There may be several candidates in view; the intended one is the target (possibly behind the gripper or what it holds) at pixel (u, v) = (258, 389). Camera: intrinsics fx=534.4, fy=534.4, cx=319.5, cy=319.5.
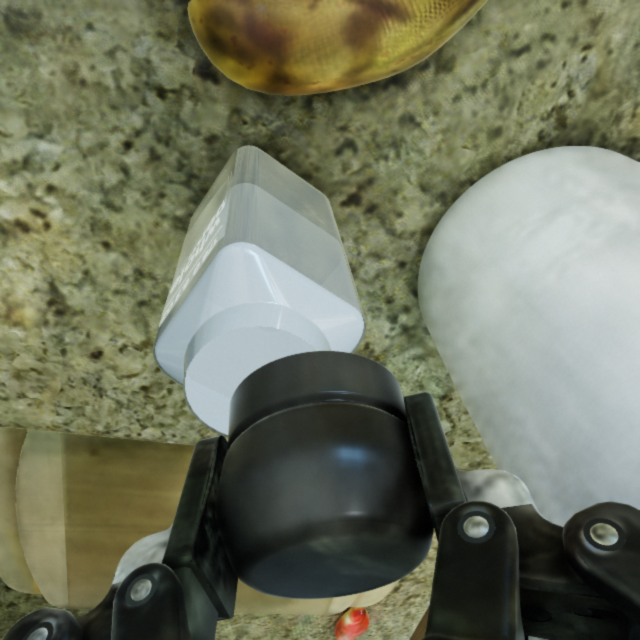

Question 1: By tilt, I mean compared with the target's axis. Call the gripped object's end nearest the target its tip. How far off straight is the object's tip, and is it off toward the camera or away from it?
14°, toward the camera
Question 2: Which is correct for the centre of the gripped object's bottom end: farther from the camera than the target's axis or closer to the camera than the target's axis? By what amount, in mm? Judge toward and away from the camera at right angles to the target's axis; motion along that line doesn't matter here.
farther, 1.7 mm
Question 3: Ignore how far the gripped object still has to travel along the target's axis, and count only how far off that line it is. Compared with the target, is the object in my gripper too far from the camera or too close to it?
It's too far from the camera.
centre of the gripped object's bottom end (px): (316, 405)
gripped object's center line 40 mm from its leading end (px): (333, 554)
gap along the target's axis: 6.9 mm
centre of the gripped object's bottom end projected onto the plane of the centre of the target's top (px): (314, 389)
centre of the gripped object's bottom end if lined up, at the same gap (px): (258, 405)
